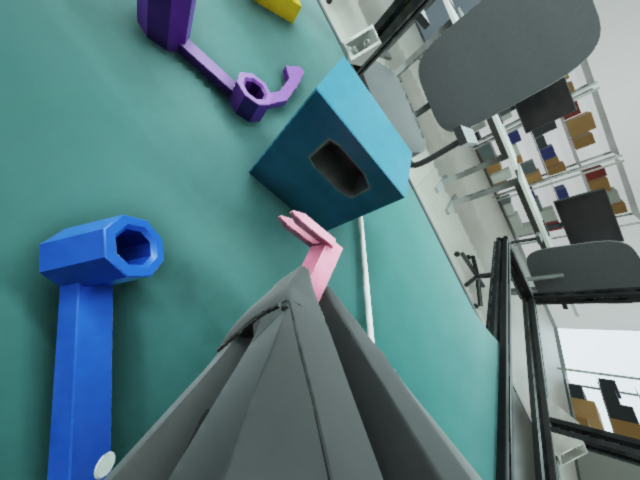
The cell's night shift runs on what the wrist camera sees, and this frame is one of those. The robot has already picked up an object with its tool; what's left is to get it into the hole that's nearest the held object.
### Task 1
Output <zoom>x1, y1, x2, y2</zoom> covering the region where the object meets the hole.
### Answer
<zoom>240, 110, 430, 300</zoom>
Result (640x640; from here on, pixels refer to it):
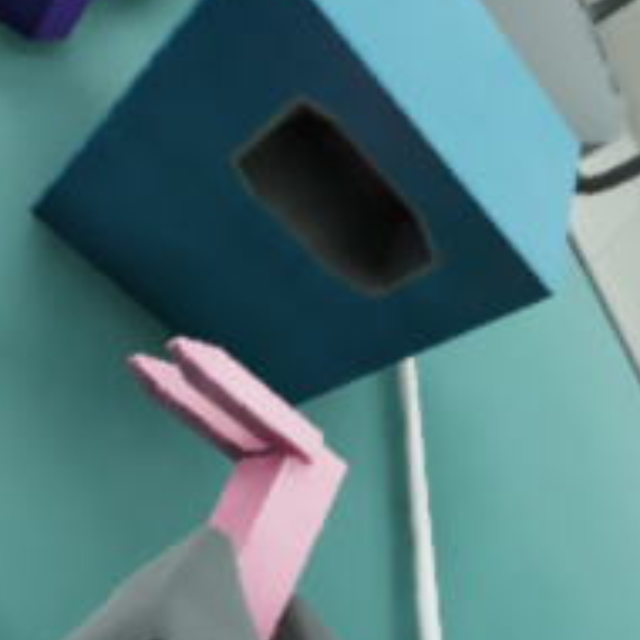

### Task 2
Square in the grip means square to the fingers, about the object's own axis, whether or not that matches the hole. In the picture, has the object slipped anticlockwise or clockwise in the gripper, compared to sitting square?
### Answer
clockwise

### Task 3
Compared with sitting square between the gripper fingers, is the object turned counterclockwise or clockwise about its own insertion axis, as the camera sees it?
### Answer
Clockwise

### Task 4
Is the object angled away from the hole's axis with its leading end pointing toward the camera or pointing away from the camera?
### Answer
Toward

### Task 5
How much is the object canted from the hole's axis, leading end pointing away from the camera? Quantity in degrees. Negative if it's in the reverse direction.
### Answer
-11.2

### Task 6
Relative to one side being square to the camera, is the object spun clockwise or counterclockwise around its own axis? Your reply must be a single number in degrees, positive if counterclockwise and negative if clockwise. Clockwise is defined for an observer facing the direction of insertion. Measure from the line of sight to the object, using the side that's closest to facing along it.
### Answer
-25.5

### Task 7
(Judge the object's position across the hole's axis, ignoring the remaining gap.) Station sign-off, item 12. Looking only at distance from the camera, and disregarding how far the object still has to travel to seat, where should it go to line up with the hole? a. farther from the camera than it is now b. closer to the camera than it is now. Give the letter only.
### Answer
b

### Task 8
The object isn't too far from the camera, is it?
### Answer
Yes, it is.

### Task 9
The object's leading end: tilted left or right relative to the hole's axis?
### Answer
Right

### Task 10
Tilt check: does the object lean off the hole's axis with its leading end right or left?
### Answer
Right
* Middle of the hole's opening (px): x=338, y=209
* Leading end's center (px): x=245, y=407
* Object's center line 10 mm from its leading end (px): x=204, y=484
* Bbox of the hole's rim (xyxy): [242, 109, 432, 290]
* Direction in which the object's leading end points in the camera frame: [0.42, -0.83, 0.38]
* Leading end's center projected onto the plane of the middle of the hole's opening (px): x=330, y=220
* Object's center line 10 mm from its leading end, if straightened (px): x=212, y=479
